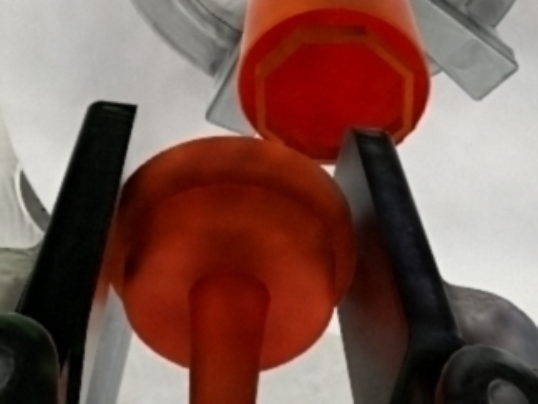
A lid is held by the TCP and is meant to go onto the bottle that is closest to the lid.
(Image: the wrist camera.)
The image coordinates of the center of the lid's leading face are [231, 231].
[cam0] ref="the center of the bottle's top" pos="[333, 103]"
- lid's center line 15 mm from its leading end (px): [230, 324]
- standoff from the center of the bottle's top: 2.5 cm
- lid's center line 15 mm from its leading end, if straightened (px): [221, 326]
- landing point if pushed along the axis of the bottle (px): [242, 120]
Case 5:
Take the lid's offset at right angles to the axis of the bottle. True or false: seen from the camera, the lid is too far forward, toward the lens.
False
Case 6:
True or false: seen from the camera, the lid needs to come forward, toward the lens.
True
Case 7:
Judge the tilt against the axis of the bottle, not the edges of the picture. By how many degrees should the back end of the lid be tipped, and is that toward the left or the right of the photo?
4°, toward the left.
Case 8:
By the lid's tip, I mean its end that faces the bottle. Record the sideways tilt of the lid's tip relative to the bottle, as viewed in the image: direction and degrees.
Left, 4°
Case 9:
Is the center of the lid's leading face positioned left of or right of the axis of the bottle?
left
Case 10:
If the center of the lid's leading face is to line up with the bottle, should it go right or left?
right
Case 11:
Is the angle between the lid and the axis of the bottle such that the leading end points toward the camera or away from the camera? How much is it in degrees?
away, 1°
